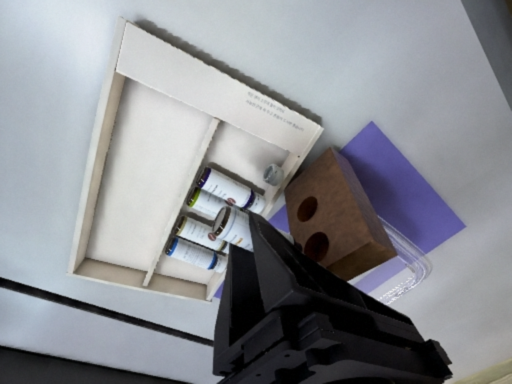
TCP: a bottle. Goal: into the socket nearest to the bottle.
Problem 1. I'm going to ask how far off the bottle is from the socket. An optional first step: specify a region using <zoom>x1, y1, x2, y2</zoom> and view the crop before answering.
<zoom>210, 170, 400, 360</zoom>
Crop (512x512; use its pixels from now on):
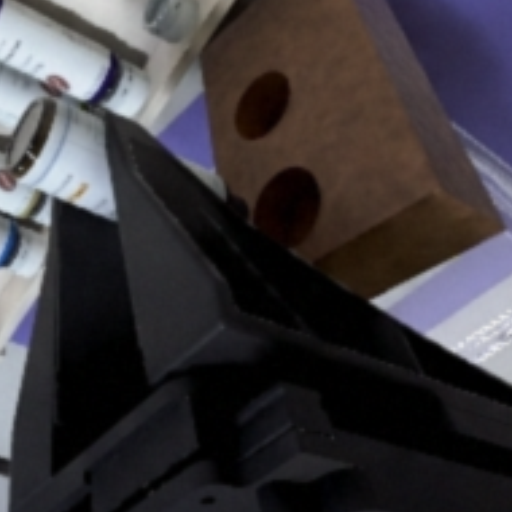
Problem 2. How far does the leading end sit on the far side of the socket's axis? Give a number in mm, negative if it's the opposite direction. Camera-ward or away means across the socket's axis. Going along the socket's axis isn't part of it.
3.1
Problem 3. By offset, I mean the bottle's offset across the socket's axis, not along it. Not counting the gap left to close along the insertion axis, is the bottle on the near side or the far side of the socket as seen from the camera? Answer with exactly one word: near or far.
far
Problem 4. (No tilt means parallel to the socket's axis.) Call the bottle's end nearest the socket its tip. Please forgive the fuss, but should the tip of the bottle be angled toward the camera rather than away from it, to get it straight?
No
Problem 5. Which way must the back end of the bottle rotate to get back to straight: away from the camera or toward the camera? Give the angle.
Toward the camera, 3°
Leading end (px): x=229, y=224
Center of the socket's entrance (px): x=285, y=208
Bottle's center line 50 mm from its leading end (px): x=88, y=161
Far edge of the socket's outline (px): x=258, y=197
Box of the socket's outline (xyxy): [253, 166, 320, 253]
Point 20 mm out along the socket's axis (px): x=237, y=184
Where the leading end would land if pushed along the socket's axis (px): x=263, y=240
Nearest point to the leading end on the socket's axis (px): x=251, y=191
